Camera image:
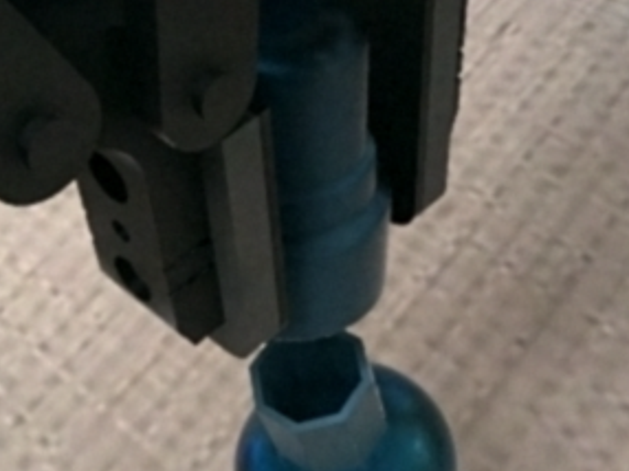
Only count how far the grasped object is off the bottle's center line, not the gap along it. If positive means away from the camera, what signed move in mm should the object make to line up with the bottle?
-5.1 mm
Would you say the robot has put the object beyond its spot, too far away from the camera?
Yes
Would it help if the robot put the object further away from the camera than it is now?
No
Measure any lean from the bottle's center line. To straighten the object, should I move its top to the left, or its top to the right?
Top to the left
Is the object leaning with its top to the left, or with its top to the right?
Top to the right
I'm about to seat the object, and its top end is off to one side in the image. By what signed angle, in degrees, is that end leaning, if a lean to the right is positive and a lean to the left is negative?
10°
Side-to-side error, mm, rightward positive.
3.1 mm
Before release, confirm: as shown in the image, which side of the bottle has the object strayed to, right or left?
Right
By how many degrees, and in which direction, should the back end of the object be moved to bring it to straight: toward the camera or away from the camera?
7°, toward the camera
